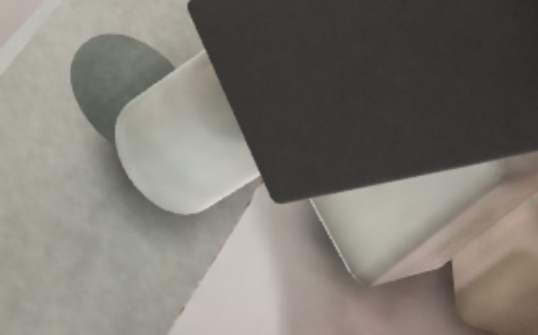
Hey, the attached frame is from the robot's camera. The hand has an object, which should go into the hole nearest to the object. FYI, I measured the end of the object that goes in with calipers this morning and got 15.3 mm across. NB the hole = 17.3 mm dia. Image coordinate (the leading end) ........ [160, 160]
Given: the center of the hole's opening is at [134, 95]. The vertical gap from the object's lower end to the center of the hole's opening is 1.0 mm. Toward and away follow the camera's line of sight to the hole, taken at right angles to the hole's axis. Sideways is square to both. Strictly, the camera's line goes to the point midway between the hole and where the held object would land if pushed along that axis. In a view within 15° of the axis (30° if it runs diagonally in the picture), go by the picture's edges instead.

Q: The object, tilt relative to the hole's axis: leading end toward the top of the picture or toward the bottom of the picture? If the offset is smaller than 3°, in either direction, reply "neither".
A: up
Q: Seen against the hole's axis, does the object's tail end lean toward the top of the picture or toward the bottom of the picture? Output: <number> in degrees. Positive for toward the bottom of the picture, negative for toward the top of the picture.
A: 7
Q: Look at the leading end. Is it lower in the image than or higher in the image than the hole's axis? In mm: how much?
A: 7 mm lower
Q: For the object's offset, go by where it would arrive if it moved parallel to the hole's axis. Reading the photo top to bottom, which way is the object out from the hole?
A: Toward the bottom
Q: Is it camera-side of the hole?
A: Yes.
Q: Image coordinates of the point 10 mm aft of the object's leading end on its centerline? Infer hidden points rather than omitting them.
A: [213, 124]
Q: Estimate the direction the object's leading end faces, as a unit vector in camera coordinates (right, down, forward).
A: [-0.59, 0.43, 0.68]
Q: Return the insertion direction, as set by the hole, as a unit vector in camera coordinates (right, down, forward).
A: [-0.53, 0.53, 0.67]
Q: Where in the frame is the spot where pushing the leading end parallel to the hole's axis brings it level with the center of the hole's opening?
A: [155, 164]
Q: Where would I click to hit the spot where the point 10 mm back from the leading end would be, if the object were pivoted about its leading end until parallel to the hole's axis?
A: [207, 115]
